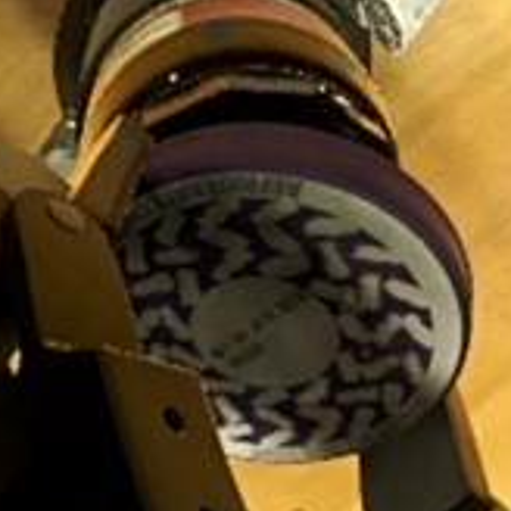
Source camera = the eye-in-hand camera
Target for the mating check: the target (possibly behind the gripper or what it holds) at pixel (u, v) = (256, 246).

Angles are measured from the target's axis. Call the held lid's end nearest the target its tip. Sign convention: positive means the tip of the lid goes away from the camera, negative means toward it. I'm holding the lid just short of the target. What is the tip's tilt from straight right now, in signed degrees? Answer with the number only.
-8

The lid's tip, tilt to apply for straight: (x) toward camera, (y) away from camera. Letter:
y

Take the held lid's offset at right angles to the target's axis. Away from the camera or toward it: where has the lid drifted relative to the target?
Away from it

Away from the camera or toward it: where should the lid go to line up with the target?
Toward it

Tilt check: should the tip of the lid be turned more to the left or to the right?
left

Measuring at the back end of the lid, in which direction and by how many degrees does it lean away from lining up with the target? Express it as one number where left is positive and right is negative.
+15°
